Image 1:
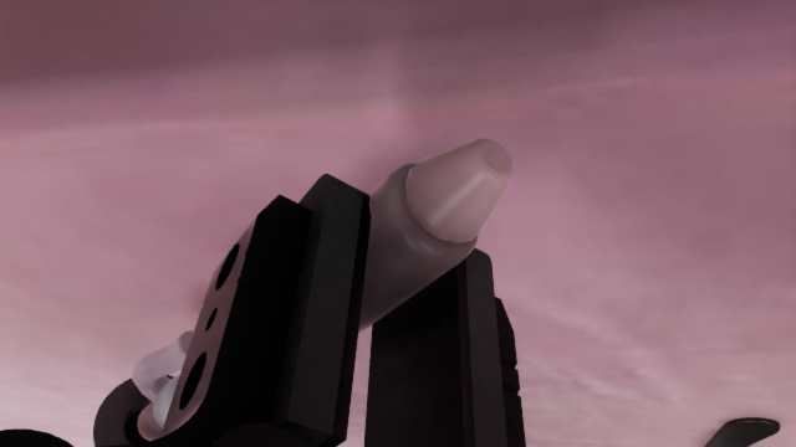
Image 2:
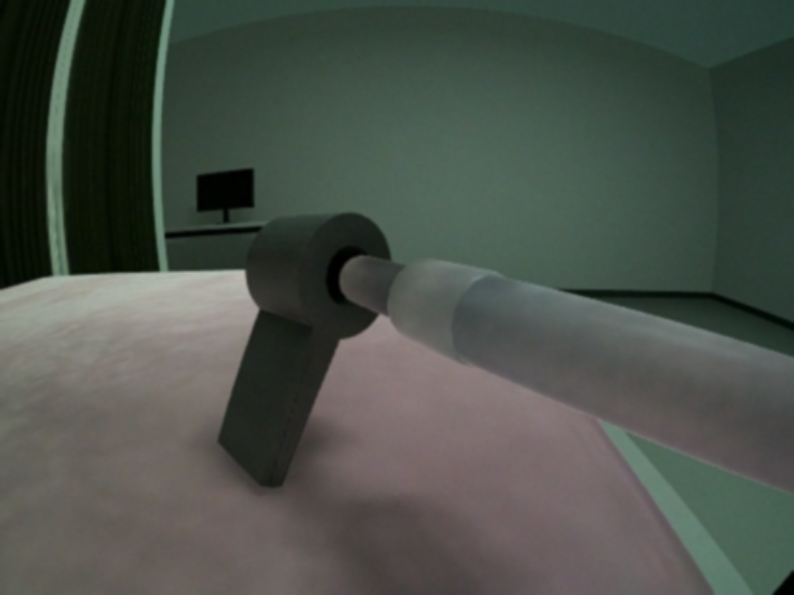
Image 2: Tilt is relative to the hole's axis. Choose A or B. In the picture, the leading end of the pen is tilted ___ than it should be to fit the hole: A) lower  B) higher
B
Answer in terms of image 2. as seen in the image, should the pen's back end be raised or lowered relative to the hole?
it should be raised.
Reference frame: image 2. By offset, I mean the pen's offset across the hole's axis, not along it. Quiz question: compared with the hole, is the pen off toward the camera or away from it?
Toward it
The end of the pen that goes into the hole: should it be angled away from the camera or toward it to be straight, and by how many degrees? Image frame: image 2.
Toward the camera, 11°
